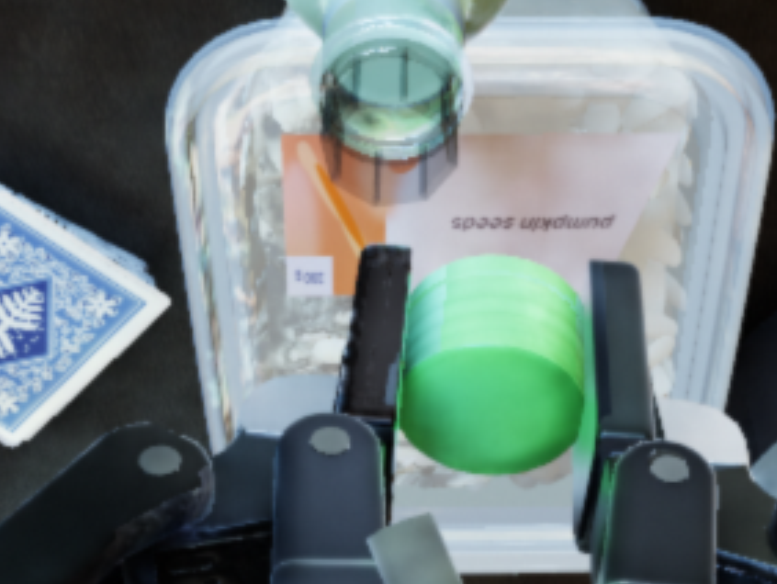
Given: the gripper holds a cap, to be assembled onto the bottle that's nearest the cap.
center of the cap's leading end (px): [495, 323]
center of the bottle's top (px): [389, 152]
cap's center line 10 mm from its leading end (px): [492, 373]
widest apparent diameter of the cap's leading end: 183 px
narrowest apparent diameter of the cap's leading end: 133 px
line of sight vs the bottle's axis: 35.7 degrees
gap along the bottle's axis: 21.9 mm
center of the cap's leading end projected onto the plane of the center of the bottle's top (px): [489, 225]
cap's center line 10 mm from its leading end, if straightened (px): [498, 373]
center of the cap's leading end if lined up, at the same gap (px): [386, 248]
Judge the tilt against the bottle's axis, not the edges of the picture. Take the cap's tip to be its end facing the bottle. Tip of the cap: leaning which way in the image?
Right
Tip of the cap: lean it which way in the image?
Left
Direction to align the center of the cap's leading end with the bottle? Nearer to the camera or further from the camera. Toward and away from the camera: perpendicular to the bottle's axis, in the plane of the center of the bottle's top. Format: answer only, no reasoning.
nearer
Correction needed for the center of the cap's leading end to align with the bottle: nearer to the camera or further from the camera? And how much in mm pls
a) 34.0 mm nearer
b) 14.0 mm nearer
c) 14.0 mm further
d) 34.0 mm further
b
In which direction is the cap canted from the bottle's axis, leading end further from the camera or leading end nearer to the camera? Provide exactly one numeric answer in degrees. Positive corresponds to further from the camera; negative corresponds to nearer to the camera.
-0.3
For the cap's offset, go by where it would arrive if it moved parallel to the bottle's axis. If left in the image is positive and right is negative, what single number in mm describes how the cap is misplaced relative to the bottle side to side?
-14.7 mm
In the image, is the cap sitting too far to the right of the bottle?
Yes
